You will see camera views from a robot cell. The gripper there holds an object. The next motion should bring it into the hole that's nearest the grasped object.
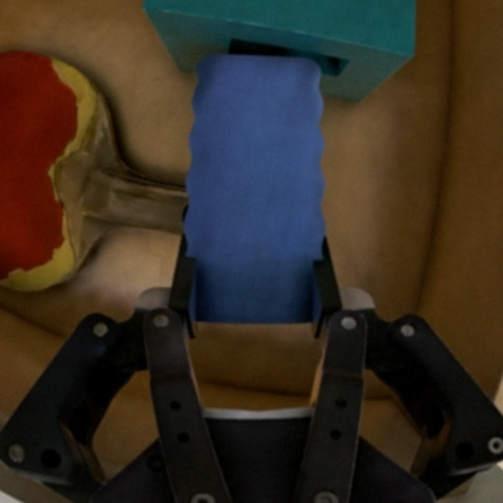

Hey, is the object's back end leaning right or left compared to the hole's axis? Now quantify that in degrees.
Right, 8.3°
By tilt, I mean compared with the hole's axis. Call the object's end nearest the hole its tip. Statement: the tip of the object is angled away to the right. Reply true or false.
false
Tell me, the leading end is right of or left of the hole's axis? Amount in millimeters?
Left, 11.3 mm
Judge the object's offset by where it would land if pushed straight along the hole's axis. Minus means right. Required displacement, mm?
-11.3 mm
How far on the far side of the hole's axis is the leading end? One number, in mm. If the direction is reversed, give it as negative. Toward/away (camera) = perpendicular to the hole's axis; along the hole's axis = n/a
-1.3
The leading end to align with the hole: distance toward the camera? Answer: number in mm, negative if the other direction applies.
-1.3
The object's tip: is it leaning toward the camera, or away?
away
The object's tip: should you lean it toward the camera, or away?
toward
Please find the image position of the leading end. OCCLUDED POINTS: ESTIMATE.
(257, 65)
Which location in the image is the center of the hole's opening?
(284, 57)
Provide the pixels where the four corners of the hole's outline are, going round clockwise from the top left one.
(223, 36), (350, 60), (337, 76), (227, 56)
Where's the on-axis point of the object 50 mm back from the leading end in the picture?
(254, 178)
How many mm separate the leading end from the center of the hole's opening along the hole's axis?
6.4 mm
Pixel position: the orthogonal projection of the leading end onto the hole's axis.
(282, 70)
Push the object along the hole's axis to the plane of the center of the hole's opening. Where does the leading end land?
(260, 52)
